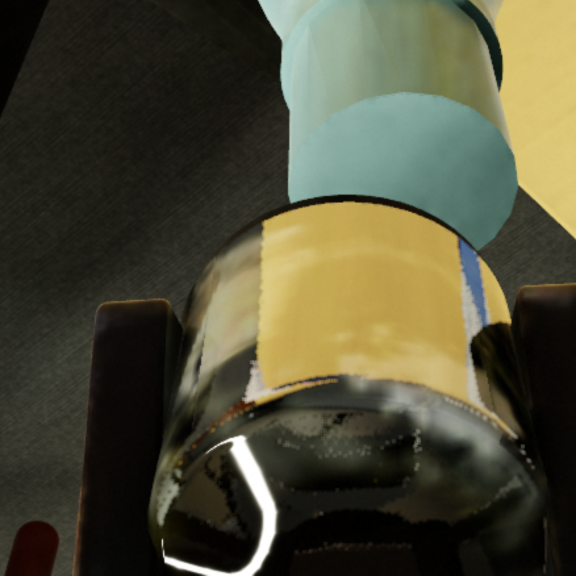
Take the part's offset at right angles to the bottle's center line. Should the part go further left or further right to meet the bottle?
right
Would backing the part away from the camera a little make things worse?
No
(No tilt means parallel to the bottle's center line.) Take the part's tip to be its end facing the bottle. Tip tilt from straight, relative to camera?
6° away from the camera.
